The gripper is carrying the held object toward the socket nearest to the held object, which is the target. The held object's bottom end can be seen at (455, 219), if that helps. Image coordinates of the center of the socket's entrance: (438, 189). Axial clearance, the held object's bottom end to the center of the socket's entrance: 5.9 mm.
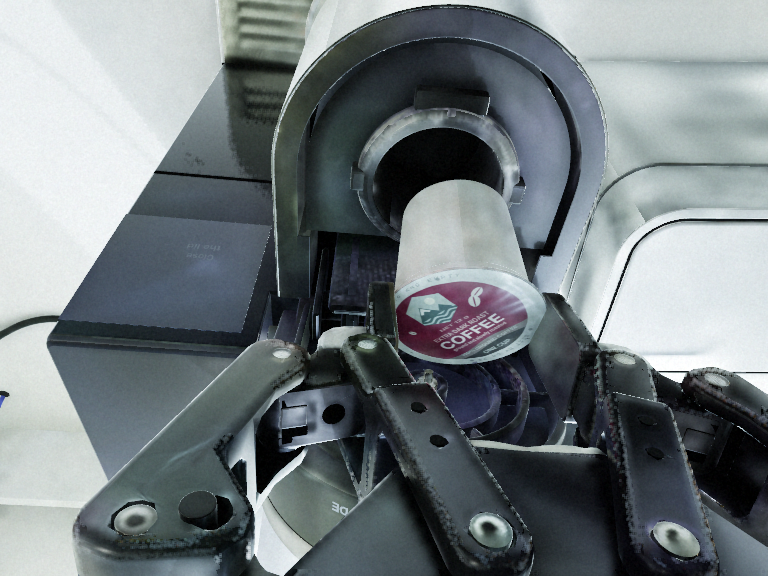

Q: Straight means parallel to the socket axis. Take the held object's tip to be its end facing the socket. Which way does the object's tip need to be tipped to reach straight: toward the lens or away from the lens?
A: Away from the lens, by 9°.
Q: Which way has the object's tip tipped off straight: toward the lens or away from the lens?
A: Toward the lens, by 9°.
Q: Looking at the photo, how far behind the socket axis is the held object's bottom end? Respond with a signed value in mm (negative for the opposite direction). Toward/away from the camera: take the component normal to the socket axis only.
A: 9.6
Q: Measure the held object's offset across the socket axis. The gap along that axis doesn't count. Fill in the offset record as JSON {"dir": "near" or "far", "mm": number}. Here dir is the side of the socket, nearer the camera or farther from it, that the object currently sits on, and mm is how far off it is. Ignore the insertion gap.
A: {"dir": "far", "mm": 9.6}
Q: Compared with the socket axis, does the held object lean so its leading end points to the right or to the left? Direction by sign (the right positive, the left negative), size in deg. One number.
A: 2
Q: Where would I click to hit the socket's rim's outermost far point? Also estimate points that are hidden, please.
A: (445, 241)
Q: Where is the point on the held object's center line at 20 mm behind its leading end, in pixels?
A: (458, 261)
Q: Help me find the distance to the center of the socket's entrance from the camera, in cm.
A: 19.9 cm
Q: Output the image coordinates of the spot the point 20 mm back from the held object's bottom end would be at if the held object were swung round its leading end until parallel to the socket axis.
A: (460, 253)
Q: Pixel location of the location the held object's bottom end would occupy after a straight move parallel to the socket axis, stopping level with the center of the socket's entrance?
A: (453, 210)
